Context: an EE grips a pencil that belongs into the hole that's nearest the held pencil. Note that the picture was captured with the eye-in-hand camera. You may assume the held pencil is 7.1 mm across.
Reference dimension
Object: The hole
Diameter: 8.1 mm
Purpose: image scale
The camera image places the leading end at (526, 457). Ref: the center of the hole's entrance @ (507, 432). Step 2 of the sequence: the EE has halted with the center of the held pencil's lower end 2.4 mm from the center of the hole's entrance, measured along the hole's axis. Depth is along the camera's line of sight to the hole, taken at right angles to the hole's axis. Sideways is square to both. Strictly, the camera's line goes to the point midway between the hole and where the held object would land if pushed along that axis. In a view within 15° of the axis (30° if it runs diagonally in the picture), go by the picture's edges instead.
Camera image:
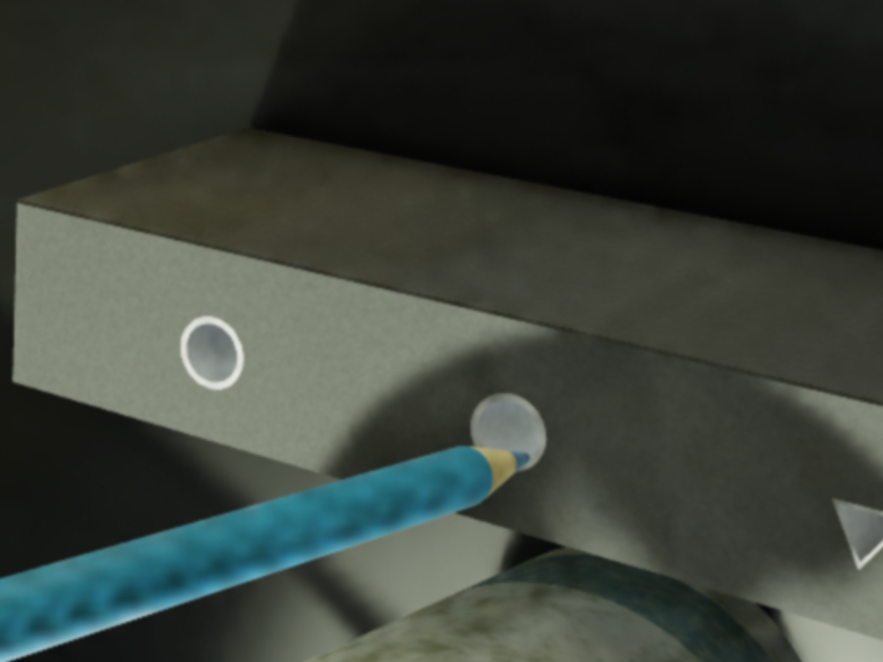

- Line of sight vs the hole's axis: 31 degrees
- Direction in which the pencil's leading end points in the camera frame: [0.66, -0.18, 0.73]
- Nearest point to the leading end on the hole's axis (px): (498, 438)
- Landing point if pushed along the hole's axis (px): (534, 451)
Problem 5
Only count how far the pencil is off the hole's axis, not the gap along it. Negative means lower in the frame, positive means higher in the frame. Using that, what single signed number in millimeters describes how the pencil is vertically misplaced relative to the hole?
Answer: -4 mm
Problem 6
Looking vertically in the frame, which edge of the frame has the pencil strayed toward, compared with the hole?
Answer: The bottom edge
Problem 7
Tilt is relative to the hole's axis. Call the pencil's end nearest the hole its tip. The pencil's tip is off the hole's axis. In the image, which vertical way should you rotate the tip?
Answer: Up
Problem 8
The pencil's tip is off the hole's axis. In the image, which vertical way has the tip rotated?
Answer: Down
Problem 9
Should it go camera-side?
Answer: No.
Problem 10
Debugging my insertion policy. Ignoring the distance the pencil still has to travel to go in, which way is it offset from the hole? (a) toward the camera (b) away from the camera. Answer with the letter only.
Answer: a
